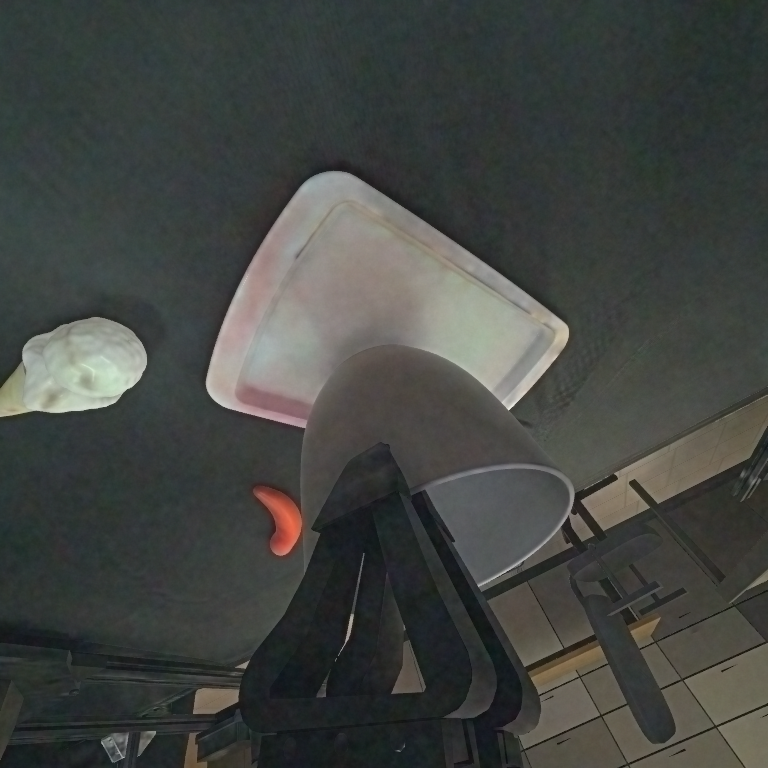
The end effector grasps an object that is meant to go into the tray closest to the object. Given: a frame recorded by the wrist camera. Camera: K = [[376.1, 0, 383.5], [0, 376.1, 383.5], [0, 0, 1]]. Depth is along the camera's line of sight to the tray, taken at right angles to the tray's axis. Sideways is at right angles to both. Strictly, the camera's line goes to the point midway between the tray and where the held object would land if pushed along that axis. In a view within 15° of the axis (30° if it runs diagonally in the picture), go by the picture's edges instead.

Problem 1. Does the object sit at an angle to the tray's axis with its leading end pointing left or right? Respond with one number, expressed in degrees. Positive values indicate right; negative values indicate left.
+1

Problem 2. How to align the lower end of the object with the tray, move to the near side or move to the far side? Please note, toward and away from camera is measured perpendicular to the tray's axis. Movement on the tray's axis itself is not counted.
near side

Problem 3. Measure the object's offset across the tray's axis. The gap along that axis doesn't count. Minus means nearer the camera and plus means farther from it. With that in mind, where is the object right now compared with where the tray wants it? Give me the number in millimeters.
+5.6 mm

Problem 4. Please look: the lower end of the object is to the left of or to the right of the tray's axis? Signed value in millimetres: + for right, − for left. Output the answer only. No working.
-26.0
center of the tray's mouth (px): [411, 364]
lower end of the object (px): [380, 392]
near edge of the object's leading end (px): [357, 350]
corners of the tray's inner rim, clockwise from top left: [332, 183], [564, 336], [450, 454], [221, 397]
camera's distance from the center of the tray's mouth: 24.7 cm
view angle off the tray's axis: 43°
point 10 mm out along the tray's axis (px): [416, 373]
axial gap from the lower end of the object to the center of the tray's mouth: 5.2 mm
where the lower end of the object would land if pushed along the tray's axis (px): [378, 387]
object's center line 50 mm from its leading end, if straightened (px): [405, 450]
